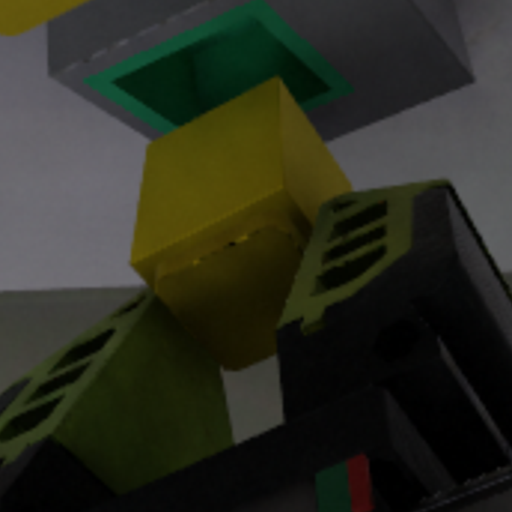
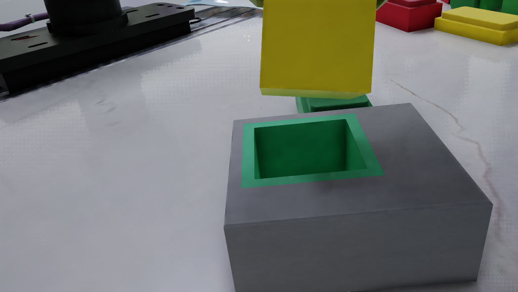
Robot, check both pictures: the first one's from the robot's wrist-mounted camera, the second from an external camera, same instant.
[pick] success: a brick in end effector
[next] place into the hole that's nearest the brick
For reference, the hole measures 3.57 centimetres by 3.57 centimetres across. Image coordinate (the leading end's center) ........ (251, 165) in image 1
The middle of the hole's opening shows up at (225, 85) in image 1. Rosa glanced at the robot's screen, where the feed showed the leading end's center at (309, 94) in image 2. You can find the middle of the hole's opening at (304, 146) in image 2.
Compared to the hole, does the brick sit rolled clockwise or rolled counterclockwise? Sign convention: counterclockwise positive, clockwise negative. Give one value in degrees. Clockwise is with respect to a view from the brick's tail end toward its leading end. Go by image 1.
-2
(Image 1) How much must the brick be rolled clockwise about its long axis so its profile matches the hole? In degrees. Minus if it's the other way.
-2
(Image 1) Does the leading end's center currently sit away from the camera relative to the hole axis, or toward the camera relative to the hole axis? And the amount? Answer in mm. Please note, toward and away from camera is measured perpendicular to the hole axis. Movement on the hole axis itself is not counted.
Away, 0.7 mm
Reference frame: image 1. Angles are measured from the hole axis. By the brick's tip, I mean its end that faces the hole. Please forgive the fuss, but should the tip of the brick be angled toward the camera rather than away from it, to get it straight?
Yes
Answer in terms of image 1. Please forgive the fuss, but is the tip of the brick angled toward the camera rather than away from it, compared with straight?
No
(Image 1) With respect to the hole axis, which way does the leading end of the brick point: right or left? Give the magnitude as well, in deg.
Right, 5 degrees
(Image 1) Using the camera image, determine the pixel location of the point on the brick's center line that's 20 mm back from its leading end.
(252, 222)
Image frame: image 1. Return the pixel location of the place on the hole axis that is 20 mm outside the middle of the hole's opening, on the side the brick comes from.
(236, 164)
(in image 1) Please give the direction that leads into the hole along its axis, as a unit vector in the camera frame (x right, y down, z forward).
[-0.17, -0.87, 0.46]
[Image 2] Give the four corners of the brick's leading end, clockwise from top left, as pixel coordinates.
(259, 87), (371, 92), (350, 99), (261, 95)
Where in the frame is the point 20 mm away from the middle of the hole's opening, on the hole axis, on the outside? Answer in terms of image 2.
(301, 93)
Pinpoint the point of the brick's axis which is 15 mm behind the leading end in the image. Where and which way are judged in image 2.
(312, 47)
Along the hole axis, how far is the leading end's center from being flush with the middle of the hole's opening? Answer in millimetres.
20.3 mm
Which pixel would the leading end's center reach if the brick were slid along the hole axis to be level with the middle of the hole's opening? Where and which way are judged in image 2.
(312, 148)
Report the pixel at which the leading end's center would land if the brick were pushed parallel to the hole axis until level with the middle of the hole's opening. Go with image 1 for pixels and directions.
(240, 85)
